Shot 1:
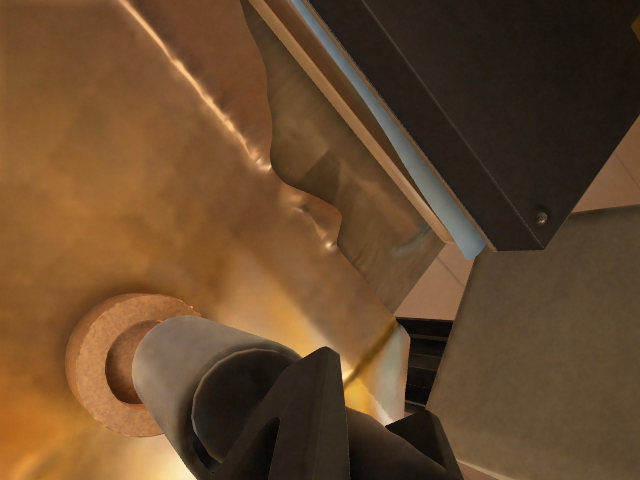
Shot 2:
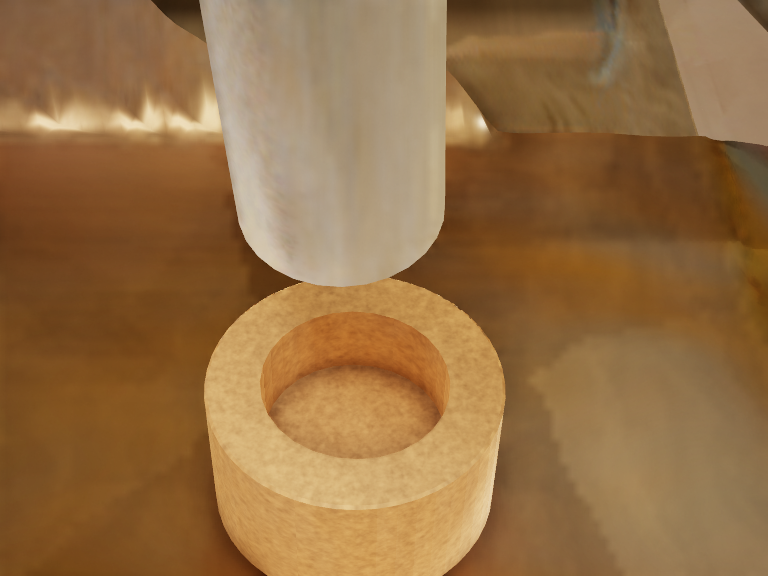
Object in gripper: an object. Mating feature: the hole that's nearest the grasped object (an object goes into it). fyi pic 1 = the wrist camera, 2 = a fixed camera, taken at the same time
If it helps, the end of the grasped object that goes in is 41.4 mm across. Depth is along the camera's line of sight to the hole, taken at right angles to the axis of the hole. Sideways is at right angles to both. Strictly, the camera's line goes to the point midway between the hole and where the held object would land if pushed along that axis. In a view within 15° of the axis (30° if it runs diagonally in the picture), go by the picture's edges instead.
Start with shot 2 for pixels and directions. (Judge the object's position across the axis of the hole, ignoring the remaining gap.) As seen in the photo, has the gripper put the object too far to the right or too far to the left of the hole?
It has put it too far to the left.
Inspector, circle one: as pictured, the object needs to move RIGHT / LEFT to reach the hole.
Right
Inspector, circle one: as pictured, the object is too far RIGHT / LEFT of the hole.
Left
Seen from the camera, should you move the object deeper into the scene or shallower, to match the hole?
Shallower
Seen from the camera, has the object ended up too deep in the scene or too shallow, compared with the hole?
Too deep
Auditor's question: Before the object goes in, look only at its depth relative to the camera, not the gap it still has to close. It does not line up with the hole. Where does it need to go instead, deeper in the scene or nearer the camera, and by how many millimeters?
Nearer the camera, 3.8 mm
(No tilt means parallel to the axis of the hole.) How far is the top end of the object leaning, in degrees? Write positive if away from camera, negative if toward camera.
-5.7°
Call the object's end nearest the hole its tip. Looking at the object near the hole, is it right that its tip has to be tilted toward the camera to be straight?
Yes
